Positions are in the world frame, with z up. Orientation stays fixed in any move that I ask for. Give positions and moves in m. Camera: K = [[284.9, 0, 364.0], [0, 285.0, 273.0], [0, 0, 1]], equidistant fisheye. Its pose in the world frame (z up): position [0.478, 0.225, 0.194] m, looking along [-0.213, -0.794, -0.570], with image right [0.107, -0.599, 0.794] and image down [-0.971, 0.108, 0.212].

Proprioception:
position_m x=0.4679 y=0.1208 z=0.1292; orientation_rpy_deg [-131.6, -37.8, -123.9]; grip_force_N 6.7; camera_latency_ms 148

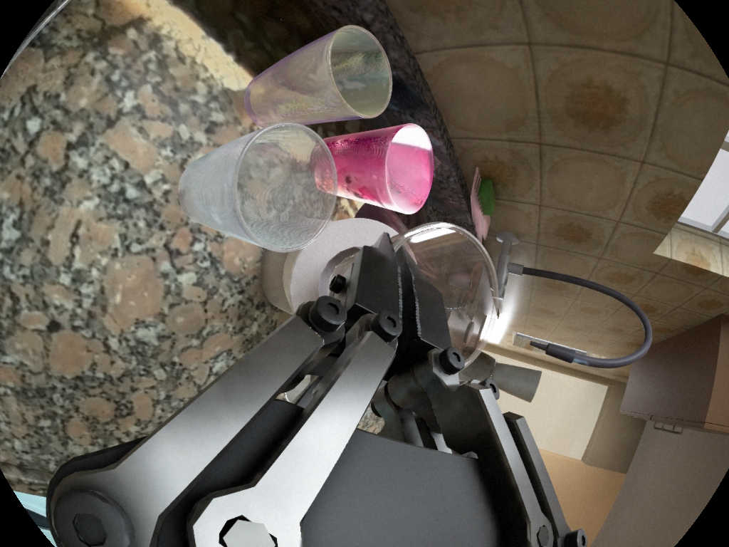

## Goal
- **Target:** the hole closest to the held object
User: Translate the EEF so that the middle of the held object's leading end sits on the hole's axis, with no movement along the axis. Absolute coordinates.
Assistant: x=0.4686 y=0.1208 z=0.1291
